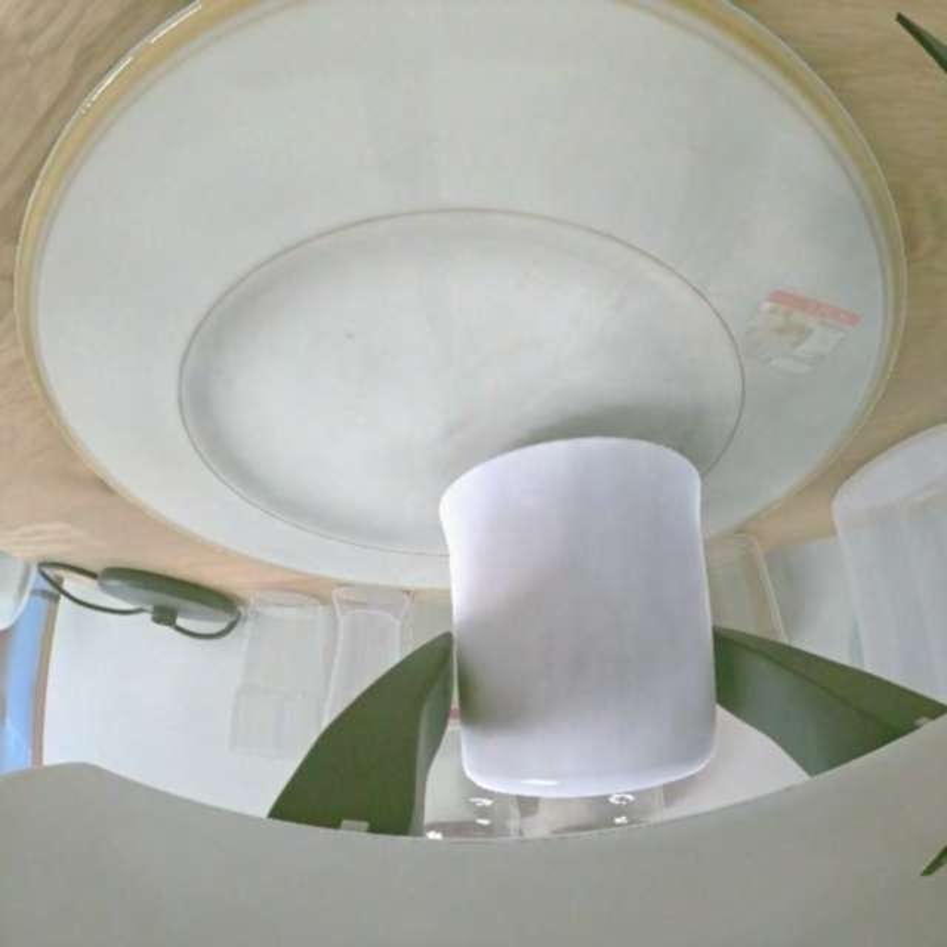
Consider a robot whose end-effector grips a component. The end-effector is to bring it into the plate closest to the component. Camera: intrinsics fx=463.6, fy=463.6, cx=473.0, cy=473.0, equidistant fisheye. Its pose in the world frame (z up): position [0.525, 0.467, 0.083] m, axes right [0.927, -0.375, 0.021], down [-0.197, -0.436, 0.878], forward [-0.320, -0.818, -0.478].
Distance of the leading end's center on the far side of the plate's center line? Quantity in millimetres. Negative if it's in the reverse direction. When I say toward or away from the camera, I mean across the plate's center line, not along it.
+14
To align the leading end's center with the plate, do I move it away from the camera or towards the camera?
towards
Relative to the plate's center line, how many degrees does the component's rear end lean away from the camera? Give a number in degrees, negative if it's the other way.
-1
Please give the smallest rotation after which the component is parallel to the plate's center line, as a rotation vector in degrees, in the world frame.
[1, 0, 0]
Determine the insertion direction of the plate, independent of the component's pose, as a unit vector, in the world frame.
[0.00, 0.00, -1.00]
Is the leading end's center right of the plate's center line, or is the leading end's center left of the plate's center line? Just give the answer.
right
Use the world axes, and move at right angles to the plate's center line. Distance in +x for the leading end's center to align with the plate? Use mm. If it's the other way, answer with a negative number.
-29
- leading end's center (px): [571, 508]
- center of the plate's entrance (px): [460, 489]
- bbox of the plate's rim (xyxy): [44, 9, 871, 589]
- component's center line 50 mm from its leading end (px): [585, 664]
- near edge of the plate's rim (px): [317, 19]
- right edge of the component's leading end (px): [693, 499]
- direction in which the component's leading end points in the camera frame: [-0.01, -0.87, 0.49]
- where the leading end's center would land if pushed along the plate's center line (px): [570, 501]
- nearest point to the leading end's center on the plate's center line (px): [460, 497]
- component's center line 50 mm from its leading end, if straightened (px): [586, 664]
